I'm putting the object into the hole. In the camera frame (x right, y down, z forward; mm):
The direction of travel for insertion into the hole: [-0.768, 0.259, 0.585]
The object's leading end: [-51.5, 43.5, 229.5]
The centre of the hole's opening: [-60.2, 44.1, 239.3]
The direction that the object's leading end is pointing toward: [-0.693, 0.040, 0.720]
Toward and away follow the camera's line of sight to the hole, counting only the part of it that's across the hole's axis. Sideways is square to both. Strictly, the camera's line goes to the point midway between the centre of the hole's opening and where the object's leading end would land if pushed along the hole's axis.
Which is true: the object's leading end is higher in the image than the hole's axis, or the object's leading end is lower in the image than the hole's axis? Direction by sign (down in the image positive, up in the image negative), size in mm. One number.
2.7
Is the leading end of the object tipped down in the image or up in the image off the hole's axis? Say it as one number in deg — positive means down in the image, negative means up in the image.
-12
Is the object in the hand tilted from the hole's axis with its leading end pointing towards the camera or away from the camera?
away
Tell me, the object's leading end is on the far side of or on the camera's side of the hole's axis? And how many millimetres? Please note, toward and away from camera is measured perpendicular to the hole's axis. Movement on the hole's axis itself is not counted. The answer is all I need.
2.6 mm to the camera's side
